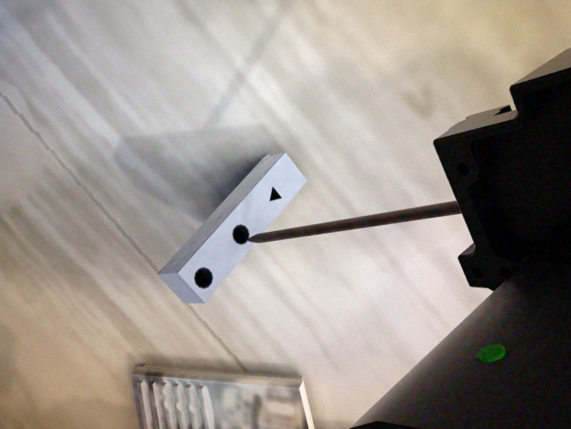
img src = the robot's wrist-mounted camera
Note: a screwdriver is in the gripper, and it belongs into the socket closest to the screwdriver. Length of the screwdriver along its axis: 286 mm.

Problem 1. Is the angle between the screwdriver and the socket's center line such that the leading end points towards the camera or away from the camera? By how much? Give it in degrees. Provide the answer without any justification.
towards, 3.2°
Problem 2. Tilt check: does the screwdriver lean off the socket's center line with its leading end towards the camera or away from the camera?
towards
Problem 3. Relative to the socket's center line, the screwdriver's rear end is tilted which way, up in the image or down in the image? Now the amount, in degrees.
up, 0.8°
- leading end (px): (248,240)
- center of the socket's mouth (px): (240,234)
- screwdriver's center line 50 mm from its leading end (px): (313,229)
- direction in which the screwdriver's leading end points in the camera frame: [-0.63, 0.12, 0.77]
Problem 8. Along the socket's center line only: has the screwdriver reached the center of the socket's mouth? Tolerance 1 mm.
no
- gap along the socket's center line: 6.5 mm
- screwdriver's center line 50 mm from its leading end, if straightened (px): (308,232)
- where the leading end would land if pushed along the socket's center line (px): (241,240)
